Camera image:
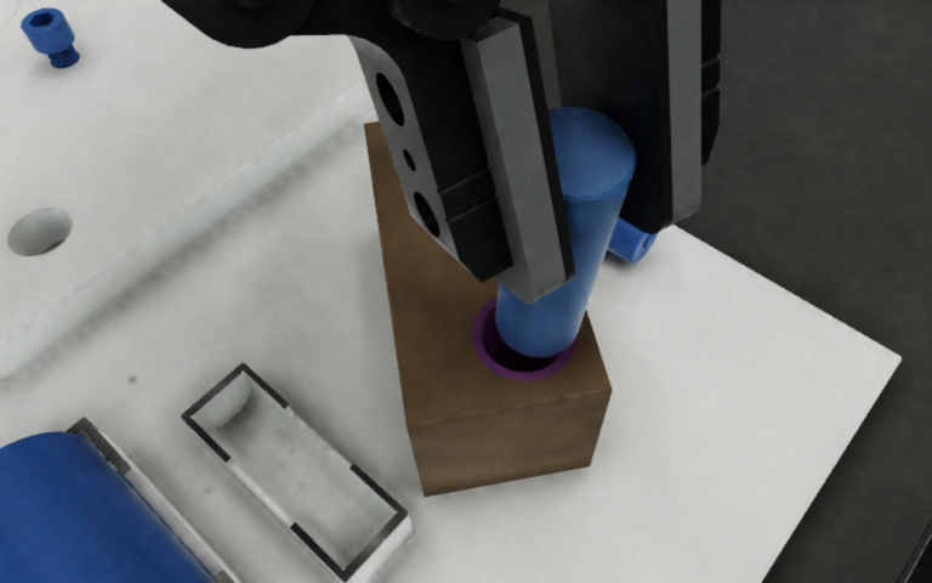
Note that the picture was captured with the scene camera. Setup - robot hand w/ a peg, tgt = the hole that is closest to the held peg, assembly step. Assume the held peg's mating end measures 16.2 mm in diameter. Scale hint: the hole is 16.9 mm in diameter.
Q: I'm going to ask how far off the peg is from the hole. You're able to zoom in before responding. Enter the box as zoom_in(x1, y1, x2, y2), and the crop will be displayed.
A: zoom_in(410, 0, 810, 400)
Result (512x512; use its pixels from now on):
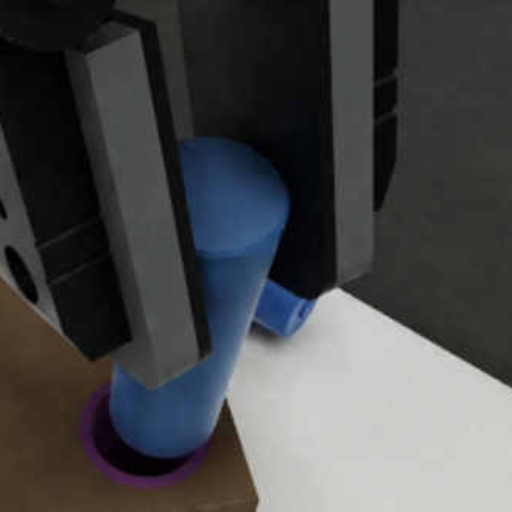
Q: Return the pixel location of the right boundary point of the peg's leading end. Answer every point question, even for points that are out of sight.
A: (216, 415)
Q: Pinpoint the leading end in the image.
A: (162, 410)
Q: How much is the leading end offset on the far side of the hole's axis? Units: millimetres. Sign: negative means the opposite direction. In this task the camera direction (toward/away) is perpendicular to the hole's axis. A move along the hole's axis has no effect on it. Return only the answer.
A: 1
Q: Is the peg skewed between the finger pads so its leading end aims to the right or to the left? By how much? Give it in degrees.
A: 0°
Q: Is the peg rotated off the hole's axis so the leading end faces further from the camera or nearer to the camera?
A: further
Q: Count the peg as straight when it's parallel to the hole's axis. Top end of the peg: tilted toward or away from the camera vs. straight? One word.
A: toward
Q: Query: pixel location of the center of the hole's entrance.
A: (145, 427)
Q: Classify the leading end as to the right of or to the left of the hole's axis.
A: right
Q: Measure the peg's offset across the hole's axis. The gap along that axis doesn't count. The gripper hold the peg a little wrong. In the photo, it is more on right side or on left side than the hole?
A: Right side
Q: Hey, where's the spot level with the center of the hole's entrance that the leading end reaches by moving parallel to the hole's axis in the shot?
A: (161, 424)
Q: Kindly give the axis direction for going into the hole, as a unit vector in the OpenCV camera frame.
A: [0.03, 0.56, 0.83]
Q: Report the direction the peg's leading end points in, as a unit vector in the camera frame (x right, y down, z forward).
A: [-0.01, 0.49, 0.87]
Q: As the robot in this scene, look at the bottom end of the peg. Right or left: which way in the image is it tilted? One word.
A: left
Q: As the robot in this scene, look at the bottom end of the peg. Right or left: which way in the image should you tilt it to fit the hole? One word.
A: right
